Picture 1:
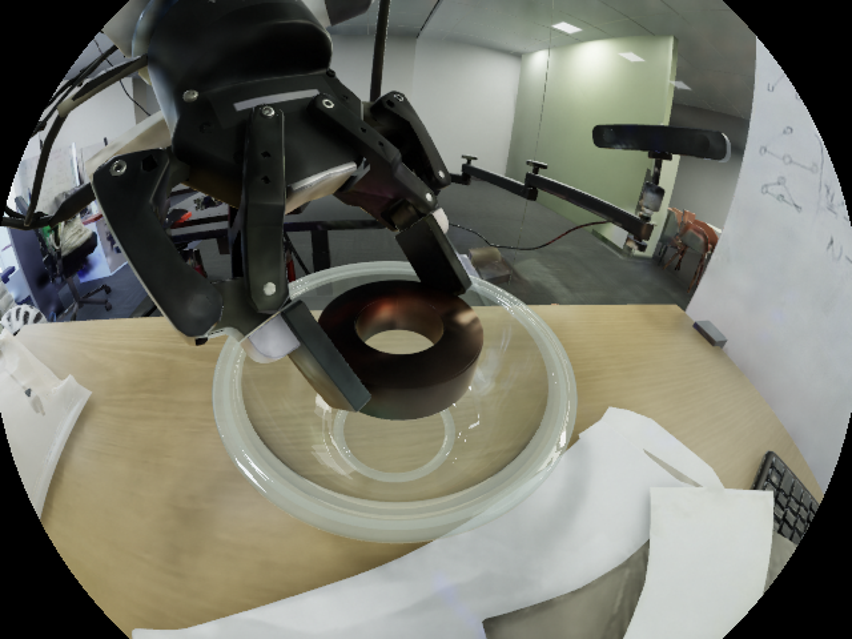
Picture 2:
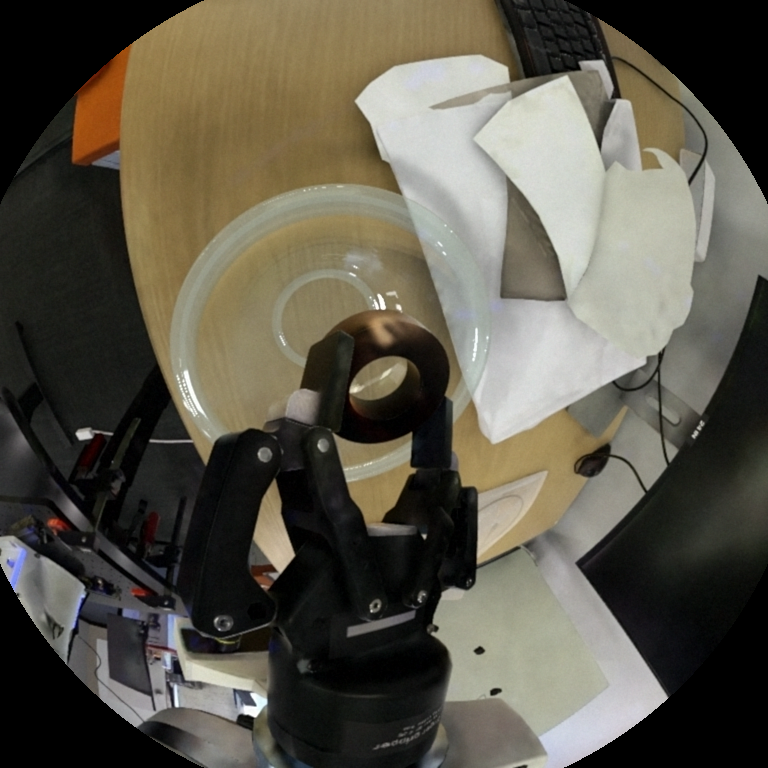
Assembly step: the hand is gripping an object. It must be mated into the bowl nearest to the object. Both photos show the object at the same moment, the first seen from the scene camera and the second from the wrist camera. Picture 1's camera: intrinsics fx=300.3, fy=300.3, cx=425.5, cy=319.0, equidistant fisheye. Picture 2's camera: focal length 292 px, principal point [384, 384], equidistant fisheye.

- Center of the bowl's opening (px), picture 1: [395, 340]
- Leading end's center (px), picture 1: [398, 356]
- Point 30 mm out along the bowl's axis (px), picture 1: [397, 285]
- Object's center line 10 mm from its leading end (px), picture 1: [399, 339]
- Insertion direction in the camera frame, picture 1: [-0.09, 0.80, 0.59]
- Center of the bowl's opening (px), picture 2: [343, 371]
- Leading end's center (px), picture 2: [374, 370]
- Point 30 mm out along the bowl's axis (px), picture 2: [356, 405]
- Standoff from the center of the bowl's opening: 4.1 mm
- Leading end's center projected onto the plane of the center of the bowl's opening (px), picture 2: [372, 367]
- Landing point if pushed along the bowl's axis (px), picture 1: [398, 363]
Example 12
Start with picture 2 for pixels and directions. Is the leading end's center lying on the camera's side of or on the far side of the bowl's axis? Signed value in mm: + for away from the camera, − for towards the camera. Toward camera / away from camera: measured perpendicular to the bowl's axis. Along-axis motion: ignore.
4.9
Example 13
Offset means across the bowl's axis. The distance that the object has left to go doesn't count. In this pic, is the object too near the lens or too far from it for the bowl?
Too far
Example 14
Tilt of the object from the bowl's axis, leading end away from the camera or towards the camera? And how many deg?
1 deg towards
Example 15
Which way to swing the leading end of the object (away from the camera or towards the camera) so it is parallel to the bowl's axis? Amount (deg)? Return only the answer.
1 deg away
